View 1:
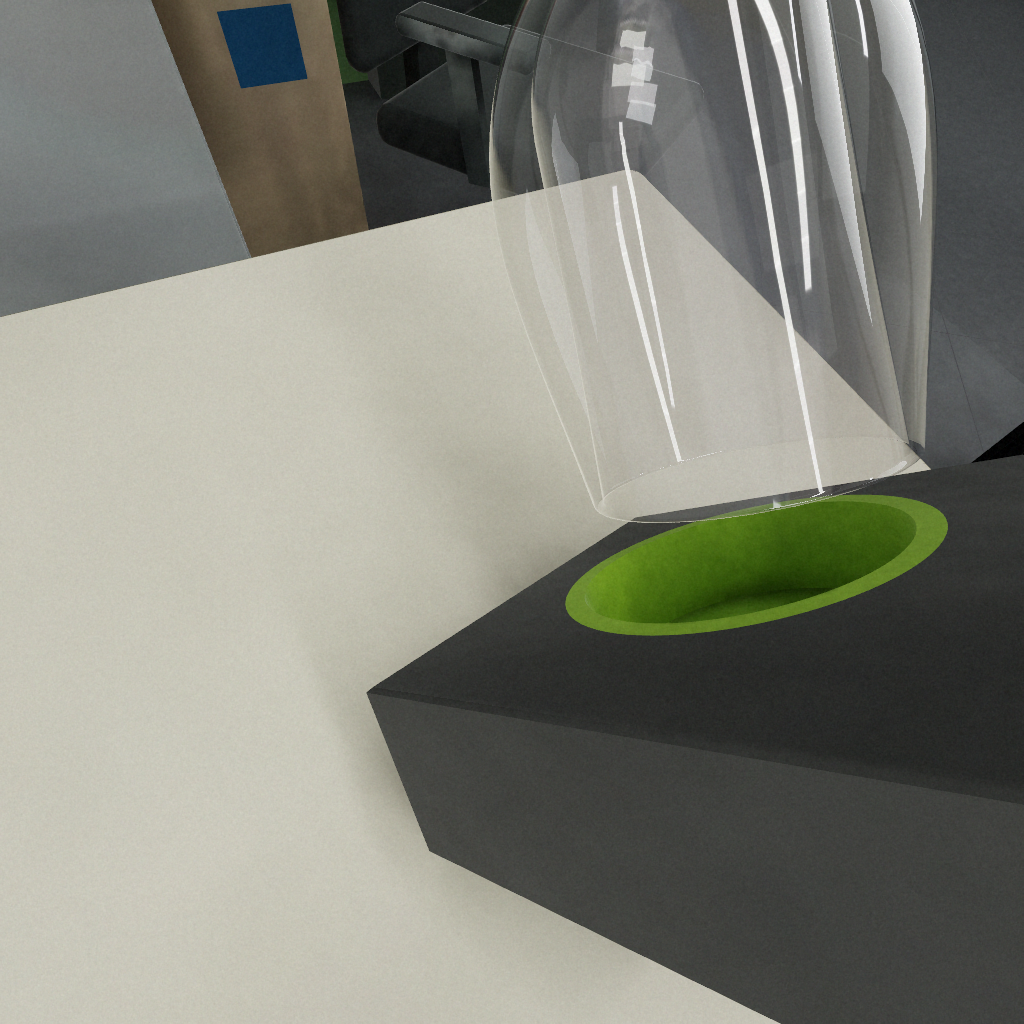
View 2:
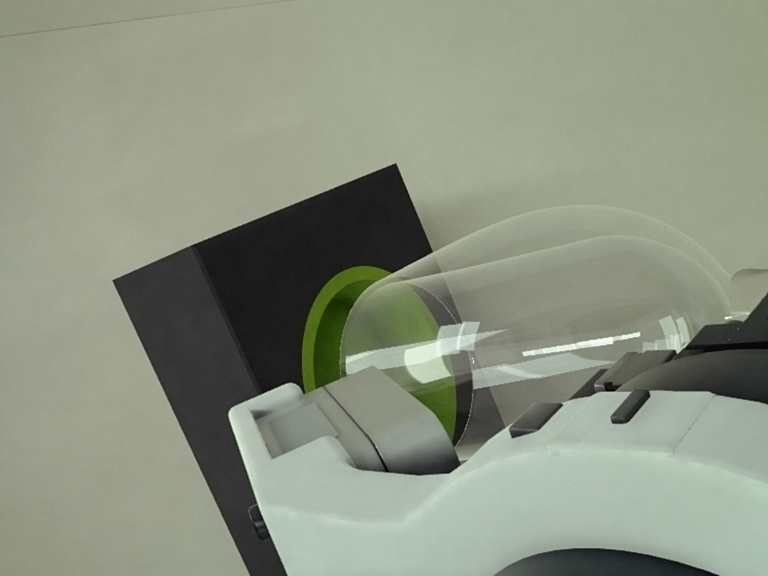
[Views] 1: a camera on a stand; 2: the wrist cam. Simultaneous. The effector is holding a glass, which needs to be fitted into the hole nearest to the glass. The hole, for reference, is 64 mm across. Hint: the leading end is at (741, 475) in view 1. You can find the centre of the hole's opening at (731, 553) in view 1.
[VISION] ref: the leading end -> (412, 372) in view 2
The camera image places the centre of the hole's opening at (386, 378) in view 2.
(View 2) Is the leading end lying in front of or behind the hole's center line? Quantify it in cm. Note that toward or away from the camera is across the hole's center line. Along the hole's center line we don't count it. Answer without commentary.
In front, 0.81 cm

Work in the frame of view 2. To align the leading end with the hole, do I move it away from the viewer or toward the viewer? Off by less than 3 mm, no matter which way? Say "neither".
Away

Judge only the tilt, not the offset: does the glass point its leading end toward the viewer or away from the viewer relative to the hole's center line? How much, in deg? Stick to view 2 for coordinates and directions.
Away, 5 degrees

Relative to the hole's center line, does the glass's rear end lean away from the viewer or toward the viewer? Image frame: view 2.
Toward

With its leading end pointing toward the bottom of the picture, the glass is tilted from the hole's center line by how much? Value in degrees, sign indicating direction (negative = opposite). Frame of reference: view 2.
-2

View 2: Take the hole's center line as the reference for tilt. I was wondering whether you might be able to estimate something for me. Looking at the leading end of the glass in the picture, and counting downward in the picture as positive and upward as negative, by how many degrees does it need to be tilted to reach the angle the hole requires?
+2°
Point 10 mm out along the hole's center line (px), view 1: (718, 508)
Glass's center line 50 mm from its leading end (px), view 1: (690, 202)
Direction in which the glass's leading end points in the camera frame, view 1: [0.26, 0.95, 0.19]
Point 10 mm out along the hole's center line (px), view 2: (411, 373)
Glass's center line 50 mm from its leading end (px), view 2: (556, 346)
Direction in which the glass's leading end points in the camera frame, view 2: [-0.70, 0.20, 0.68]
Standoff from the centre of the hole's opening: 1.64 cm
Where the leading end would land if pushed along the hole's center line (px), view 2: (370, 382)
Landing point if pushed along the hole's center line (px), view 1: (765, 554)
